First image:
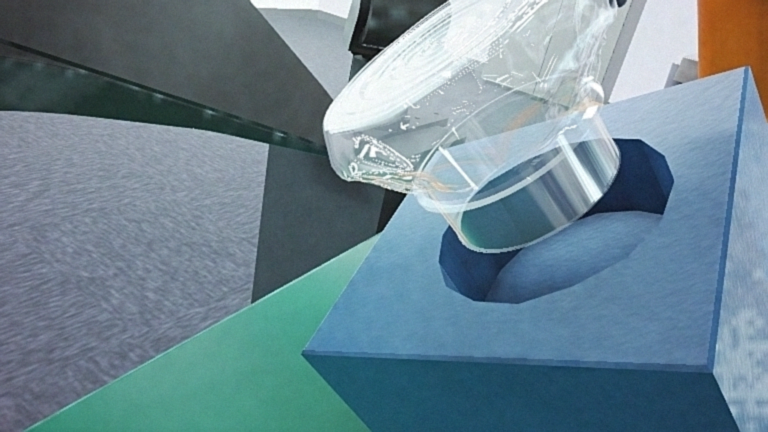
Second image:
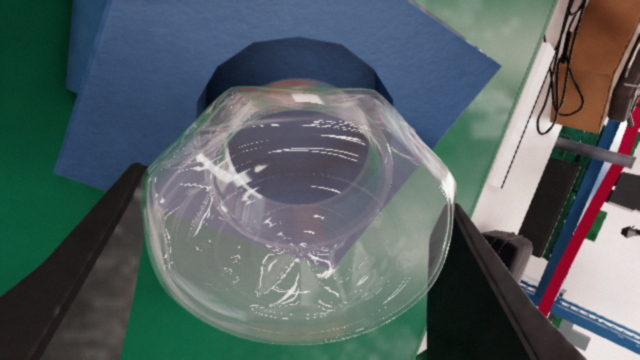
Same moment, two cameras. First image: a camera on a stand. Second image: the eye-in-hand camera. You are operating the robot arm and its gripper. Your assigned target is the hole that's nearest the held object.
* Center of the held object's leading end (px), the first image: [532, 189]
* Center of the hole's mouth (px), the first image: [544, 212]
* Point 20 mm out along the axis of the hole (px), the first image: [507, 146]
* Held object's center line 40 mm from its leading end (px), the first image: [441, 47]
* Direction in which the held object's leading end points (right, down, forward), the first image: [0.57, 0.72, 0.39]
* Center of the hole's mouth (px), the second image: [296, 136]
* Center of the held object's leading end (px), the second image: [299, 149]
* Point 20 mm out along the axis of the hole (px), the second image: [301, 175]
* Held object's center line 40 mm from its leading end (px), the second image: [301, 248]
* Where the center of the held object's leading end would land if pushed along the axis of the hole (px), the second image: [297, 136]
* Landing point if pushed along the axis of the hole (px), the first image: [544, 211]

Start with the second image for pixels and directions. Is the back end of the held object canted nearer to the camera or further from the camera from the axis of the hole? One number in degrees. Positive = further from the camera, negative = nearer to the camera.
-1

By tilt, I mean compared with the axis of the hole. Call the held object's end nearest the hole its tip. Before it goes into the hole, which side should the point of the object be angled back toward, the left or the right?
It should be angled back toward the left.

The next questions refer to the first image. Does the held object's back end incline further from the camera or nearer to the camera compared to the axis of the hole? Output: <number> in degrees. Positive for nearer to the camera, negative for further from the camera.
-1
